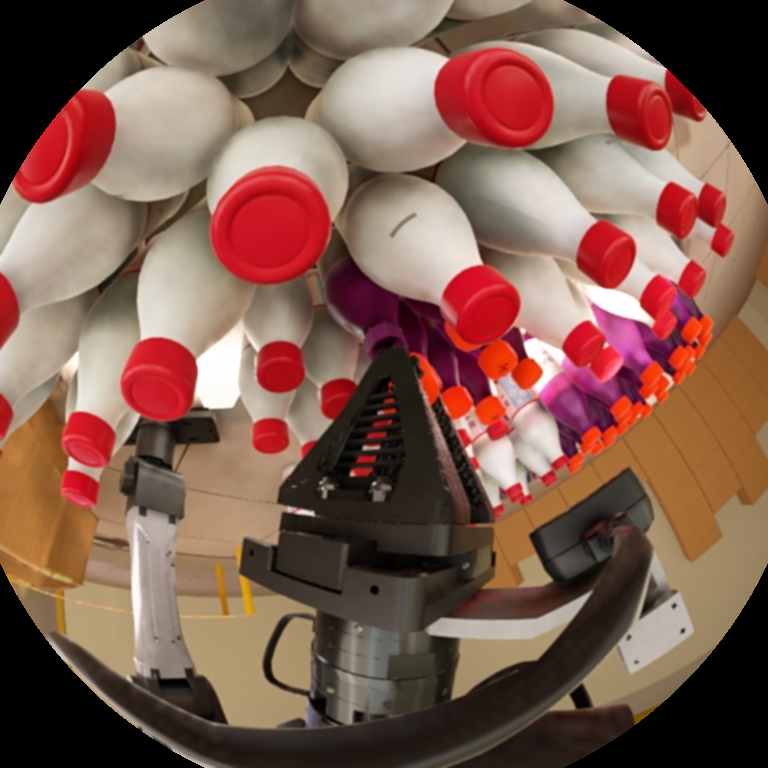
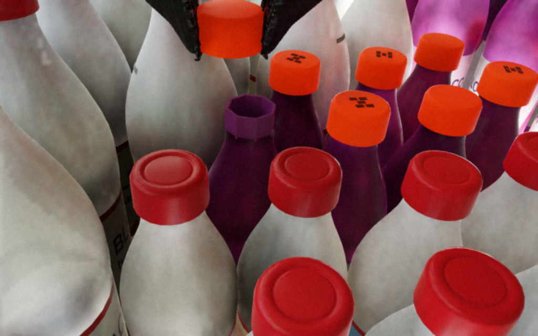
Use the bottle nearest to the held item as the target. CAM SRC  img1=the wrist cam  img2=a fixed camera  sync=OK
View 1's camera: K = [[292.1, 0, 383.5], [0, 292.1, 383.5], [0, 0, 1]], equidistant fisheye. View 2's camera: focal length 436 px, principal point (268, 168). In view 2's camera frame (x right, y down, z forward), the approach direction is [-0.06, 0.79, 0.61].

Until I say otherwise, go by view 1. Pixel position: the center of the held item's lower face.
(400, 376)
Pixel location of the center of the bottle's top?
(388, 350)
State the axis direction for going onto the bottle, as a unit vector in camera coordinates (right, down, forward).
[-0.30, -0.72, 0.63]
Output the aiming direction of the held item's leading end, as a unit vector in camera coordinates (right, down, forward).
[-0.29, -0.72, 0.64]
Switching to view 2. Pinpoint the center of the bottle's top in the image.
(250, 106)
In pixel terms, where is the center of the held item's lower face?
(230, 44)
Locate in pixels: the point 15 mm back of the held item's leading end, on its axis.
(230, 10)
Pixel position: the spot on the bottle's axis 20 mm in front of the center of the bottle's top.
(252, 67)
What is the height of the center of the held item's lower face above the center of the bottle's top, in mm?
29.8 mm
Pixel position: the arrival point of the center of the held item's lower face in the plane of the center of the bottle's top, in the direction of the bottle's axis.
(230, 103)
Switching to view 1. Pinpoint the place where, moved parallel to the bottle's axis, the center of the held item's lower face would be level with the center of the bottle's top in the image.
(382, 339)
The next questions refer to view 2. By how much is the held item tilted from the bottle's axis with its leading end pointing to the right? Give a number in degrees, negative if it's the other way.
+1
